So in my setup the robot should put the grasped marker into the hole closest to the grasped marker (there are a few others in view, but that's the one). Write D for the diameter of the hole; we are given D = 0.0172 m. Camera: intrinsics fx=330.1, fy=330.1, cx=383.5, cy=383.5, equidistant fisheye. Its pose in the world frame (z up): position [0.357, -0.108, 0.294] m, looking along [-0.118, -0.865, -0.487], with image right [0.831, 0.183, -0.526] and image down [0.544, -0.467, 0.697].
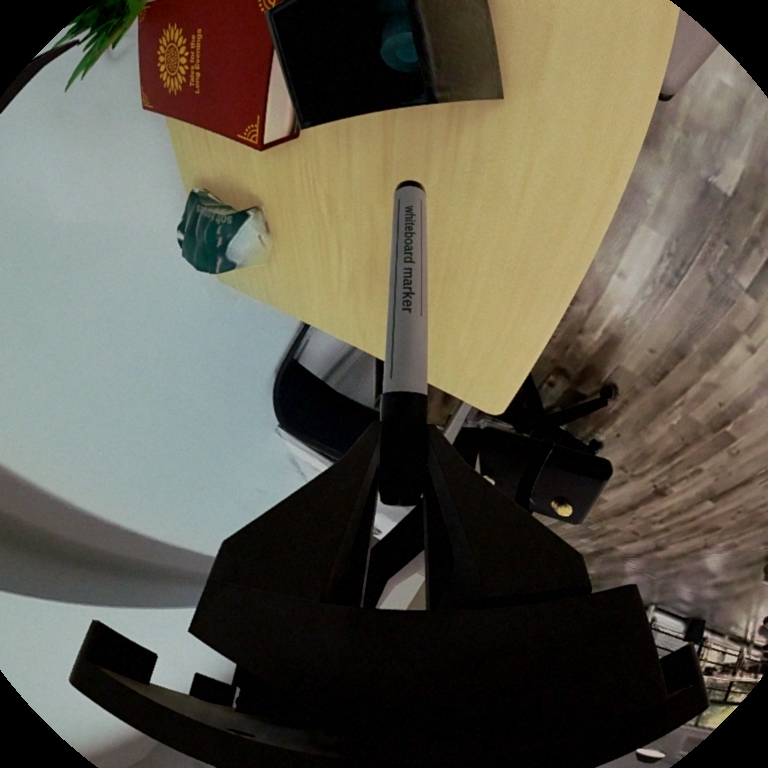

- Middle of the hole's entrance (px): (409, 53)
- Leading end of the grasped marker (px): (410, 189)
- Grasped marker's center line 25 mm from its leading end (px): (409, 225)
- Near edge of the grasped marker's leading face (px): (410, 178)
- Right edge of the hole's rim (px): (422, 53)
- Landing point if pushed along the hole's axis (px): (409, 57)
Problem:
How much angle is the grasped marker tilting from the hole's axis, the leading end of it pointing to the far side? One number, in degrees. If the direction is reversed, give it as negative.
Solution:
14
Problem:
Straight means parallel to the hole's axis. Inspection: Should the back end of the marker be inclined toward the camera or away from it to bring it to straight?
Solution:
The back end should be inclined 14° away from the camera.
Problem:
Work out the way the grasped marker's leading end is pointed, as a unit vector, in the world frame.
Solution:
[-0.51, 0.26, -0.82]
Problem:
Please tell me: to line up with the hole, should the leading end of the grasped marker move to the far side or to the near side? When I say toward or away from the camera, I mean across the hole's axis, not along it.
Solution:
Near side
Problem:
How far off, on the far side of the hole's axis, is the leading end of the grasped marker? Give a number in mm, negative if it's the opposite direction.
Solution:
3.7
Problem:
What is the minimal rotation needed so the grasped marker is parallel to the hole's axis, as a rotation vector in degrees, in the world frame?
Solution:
[12, 3, -6]
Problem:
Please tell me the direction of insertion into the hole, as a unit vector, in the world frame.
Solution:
[-0.51, 0.48, -0.71]
